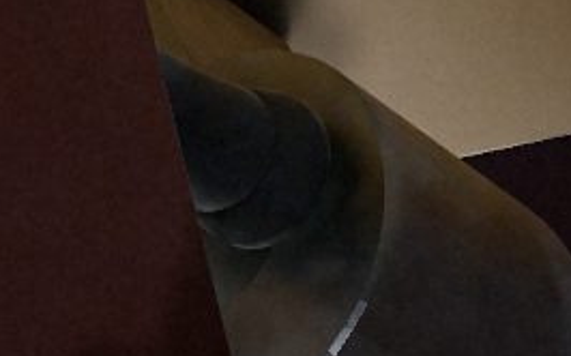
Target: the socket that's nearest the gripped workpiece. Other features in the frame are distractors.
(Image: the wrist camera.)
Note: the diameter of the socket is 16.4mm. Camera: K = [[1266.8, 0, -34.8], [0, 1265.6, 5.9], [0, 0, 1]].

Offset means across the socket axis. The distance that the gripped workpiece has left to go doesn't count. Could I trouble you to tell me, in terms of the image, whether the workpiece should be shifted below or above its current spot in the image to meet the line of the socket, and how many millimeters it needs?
Below, 7.6 mm
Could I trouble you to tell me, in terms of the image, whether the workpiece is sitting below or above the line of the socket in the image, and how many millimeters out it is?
Above, 7.6 mm
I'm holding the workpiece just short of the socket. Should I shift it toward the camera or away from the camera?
I should shift it away from the camera.
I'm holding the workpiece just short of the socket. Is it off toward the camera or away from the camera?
It's off toward the camera.
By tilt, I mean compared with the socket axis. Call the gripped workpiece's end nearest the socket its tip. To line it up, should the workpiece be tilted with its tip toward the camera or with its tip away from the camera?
Tilt it 4° with its tip toward the camera.
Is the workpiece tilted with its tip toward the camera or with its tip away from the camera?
It's tilted 4° with its tip away from the camera.
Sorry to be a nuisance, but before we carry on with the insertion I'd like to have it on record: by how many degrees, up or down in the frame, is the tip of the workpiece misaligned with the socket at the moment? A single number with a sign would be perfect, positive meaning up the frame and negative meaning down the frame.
+3°
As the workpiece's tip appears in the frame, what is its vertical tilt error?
Tip tilted up
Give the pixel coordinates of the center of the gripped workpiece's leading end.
[275, 178]
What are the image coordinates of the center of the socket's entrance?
[208, 231]
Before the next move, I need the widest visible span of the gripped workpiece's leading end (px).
145
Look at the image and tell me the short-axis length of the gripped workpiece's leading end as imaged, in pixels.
113
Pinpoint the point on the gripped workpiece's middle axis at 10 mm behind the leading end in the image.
[208, 143]
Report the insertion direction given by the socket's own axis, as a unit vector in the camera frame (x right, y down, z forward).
[0.74, 0.46, 0.49]
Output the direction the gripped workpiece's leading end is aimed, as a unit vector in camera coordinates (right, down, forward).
[0.74, 0.39, 0.55]
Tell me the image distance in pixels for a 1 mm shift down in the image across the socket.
10.3
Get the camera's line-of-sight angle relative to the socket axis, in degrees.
46
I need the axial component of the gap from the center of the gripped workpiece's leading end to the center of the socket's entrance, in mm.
0.0
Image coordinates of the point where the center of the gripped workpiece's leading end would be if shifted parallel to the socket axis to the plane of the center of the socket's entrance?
[276, 178]
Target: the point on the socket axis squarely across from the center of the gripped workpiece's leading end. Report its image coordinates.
[208, 230]
